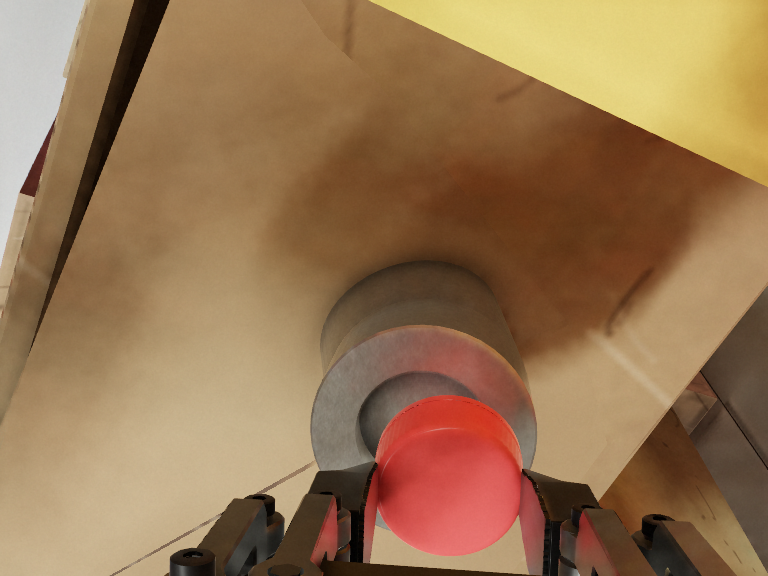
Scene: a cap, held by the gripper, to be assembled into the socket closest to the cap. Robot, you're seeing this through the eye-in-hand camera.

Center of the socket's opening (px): (422, 434)
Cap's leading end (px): (448, 461)
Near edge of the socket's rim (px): (427, 370)
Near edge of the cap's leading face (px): (454, 394)
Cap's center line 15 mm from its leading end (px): (448, 488)
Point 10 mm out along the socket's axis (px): (420, 448)
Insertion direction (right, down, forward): [0.09, -0.24, 0.97]
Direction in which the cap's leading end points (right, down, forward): [0.08, -0.28, 0.96]
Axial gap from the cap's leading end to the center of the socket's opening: 29.6 mm
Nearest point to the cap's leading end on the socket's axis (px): (417, 477)
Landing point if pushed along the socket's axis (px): (450, 419)
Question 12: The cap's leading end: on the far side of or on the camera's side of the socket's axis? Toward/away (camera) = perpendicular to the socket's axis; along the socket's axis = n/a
Camera's side
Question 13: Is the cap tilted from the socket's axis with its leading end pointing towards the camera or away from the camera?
Towards
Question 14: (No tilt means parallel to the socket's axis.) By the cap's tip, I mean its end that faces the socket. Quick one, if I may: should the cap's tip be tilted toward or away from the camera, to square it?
Away
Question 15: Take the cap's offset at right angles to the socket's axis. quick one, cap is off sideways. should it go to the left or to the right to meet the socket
to the left
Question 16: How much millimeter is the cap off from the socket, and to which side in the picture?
8.2 mm to the right
